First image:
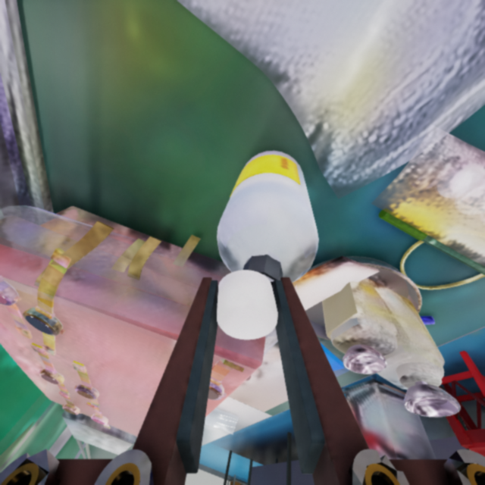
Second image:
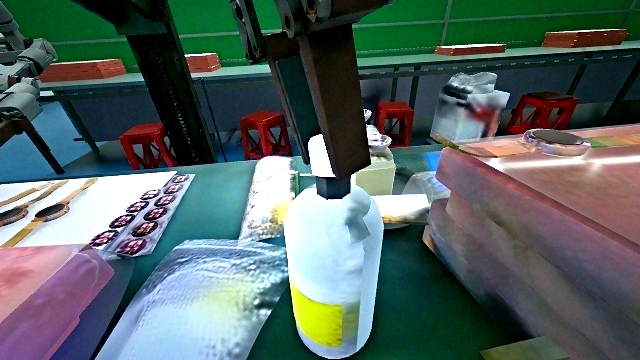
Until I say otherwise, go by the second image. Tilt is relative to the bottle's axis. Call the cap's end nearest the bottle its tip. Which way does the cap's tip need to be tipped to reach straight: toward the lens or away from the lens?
Away from the lens, by 10.5°.
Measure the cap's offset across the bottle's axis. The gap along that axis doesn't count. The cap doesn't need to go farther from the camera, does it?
Yes, it does.
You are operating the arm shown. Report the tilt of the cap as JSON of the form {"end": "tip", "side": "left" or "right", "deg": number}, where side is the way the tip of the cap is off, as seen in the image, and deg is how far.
{"end": "tip", "side": "right", "deg": 6.7}
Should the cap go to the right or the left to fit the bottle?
It should go to the left.
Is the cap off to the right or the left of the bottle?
It's off to the right.
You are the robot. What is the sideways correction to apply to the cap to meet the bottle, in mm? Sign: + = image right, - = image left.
-2 mm
